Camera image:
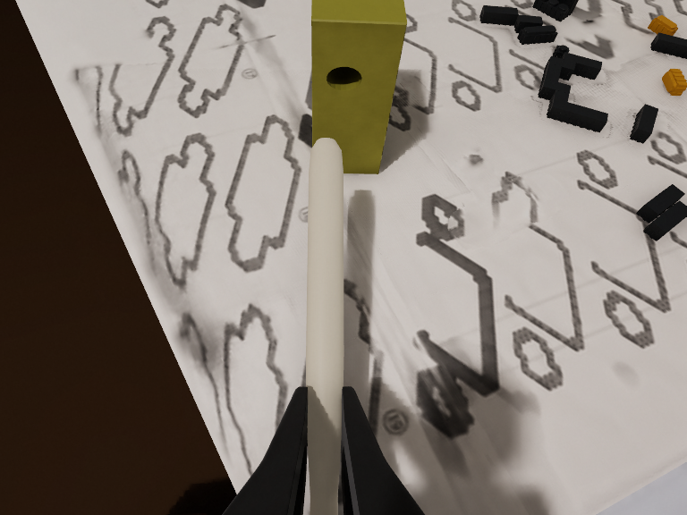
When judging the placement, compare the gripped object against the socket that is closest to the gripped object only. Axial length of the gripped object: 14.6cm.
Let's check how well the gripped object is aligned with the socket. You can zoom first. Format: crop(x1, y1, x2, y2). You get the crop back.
crop(170, 10, 460, 300)
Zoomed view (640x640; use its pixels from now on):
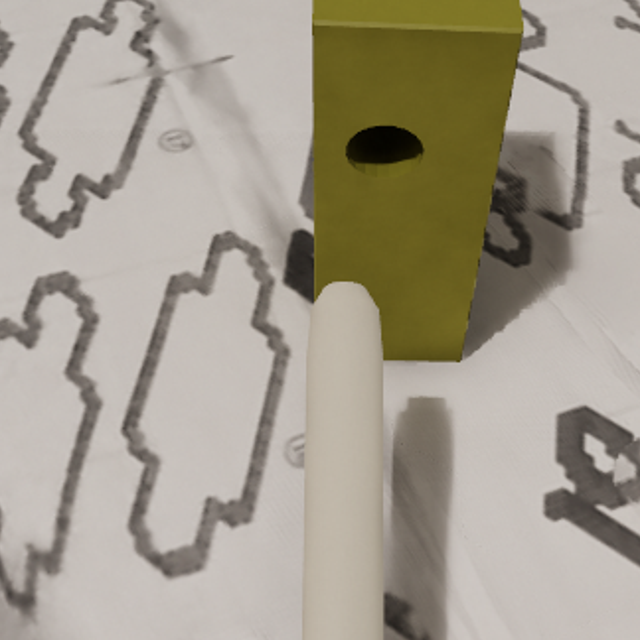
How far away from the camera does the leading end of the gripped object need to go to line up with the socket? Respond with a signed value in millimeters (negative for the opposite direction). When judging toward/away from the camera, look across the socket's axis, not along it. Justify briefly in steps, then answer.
Leading end at (345, 289), socket at (384, 152)
Gap along the axis ≈ 28.2 mm
Pushed straight in, it lands at (344, 172)
Its miss has a component of 19.8 px further from the camera
Scale that way ≈ 4.71 px/mm
Offset = 19.8 / 4.71 = 4.2 mm
=> -4.2
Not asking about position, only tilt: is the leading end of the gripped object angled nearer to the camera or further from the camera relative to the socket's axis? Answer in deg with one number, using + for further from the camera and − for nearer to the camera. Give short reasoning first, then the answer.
Leading end at (345, 289)
50 mm back along its center line: (343, 585)
If it were straight, that would be at (346, 555)
The difference has a component of 37.7 px further from the camera
At about 3.27 px/mm, that's 37.7 / 3.27 = 11.5 mm
Its tail end leans asin(11.5 / 50) = 13° that way, so its leading end points nearer to the camera
=> -13
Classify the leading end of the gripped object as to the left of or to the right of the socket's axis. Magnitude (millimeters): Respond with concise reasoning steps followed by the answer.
Leading end at (345, 289), socket at (384, 152)
Gap along the axis ≈ 28.2 mm
Pushed straight in, it lands at (344, 172)
Its miss has a component of 40.9 px to the left
Scale that way ≈ 5.67 px/mm
Offset = 40.9 / 5.67 = 7.2 mm
=> Left, 7.2 mm
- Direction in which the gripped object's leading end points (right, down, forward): [-0.01, -0.96, 0.28]
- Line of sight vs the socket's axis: 39°
